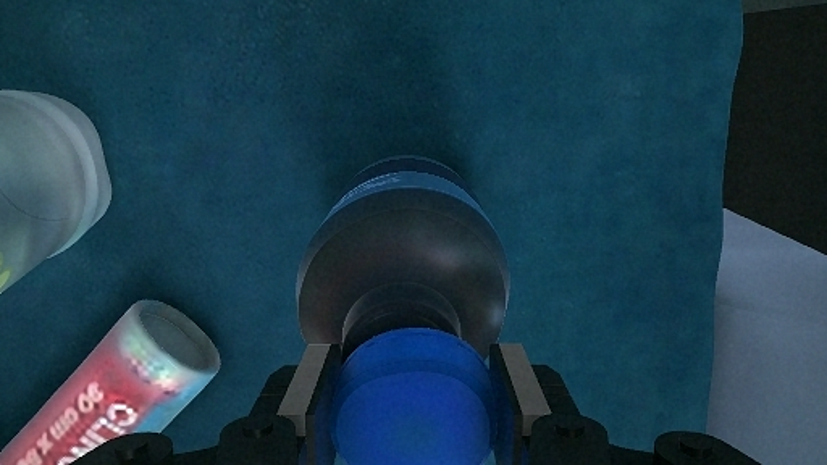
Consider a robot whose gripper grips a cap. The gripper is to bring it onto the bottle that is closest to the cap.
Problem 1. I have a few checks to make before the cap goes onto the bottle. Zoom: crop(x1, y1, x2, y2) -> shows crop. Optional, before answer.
crop(270, 205, 530, 465)
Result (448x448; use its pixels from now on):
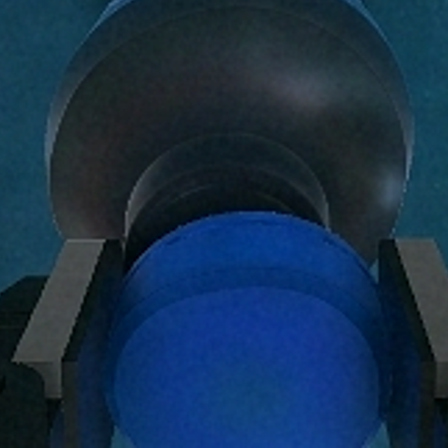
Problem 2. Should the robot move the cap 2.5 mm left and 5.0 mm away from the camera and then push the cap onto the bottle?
Not yet. That move goes the wrong way. Tilt the cap's rear end 4° toward the camera, pivoting on its leading end. Move the cap 2.5 mm left and 5.0 mm toward the camera. Then guide it straight on.
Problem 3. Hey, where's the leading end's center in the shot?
(249, 324)
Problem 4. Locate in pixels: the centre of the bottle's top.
(228, 271)
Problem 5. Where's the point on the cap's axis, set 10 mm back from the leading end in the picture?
(250, 369)
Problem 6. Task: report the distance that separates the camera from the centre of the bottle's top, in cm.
15.7 cm
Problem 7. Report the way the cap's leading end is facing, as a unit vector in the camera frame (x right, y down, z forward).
[-0.01, -0.31, 0.95]
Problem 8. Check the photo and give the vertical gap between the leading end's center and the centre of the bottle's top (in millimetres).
5.2
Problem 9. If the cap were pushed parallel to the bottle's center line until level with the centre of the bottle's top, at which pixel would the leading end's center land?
(248, 305)
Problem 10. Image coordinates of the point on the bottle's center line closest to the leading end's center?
(228, 289)
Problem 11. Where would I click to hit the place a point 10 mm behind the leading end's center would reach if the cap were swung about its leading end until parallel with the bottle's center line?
(251, 364)
